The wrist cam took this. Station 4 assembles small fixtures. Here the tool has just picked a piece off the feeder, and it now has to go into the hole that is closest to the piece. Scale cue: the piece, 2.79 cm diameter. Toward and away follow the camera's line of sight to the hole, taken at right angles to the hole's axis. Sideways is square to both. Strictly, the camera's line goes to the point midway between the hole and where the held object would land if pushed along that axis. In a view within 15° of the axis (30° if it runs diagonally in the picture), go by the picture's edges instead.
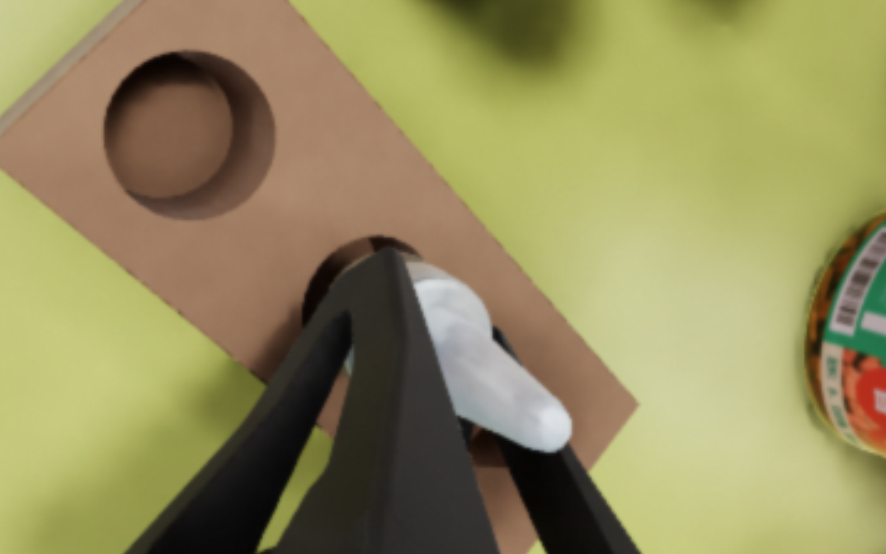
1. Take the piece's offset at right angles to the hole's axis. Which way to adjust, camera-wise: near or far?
Far.
